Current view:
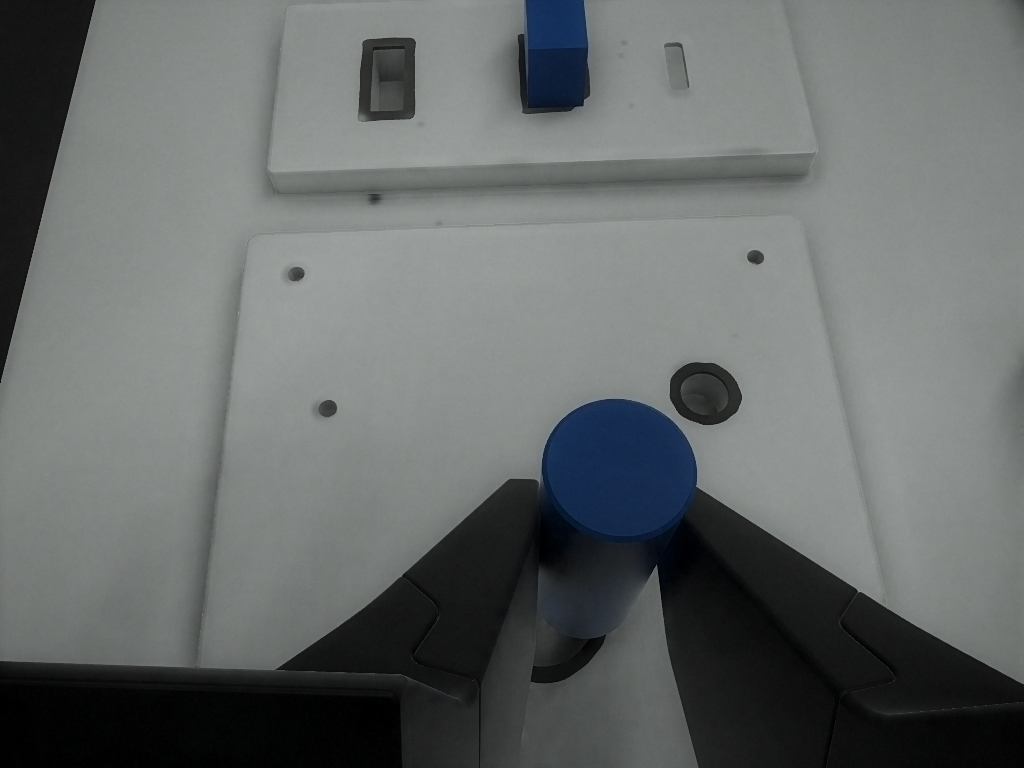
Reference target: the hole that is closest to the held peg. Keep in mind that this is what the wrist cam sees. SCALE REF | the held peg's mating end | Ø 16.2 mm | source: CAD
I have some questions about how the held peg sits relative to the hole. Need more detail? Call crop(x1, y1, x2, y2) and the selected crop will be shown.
crop(430, 450, 700, 720)
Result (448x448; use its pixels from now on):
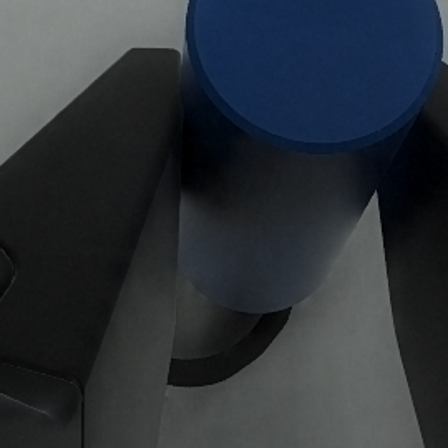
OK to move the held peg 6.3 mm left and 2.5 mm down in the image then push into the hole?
Yes. It's already straight, so go ahead.
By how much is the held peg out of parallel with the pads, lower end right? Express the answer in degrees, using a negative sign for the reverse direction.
0
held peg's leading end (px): (253, 225)
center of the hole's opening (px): (185, 268)
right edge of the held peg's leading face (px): (340, 226)
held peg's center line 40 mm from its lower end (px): (297, 78)
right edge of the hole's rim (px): (273, 267)
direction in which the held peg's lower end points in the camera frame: [0.00, 0.46, 0.89]
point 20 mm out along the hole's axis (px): (189, 222)
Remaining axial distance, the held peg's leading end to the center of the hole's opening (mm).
Can't tell exactly when looking along the axis: roughly 0 to 15 mm. A look from the side would settle it.
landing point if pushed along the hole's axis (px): (249, 242)
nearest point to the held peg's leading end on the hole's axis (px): (187, 252)
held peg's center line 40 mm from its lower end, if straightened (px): (290, 97)
